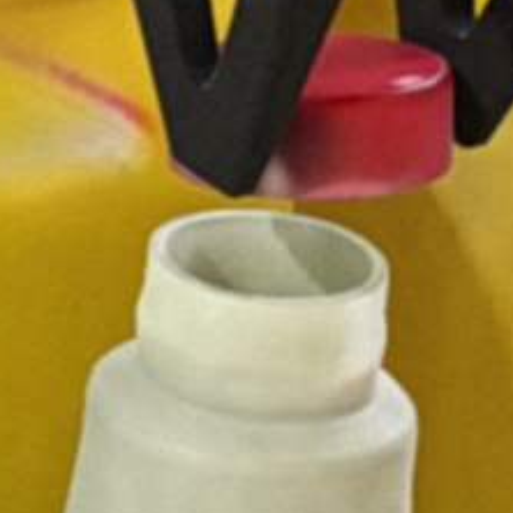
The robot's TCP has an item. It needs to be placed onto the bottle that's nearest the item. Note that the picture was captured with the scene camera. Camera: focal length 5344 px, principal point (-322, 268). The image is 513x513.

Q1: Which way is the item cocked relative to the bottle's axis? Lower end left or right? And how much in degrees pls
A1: right, 6°

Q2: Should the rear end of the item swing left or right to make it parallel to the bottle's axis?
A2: right

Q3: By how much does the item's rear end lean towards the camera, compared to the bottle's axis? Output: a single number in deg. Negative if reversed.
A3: -6

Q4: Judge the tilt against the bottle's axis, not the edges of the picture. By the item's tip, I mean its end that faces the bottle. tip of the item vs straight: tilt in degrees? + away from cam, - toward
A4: -6°

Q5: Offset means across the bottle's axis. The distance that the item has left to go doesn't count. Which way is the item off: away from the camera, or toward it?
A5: toward

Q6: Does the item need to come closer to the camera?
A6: No.
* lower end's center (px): (310, 161)
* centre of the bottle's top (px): (269, 254)
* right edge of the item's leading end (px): (453, 163)
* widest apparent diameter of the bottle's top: 239 px
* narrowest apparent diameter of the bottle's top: 91 px
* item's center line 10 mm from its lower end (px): (310, 90)
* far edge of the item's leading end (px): (315, 124)
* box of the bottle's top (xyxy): [150, 208, 388, 303]
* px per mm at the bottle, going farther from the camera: 2.8
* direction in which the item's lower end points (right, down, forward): [0.03, 0.96, 0.29]
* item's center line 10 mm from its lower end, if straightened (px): (318, 93)
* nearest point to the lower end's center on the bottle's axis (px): (281, 145)
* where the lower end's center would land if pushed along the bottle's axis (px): (297, 272)
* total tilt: 8°
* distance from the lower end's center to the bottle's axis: 6.5 mm
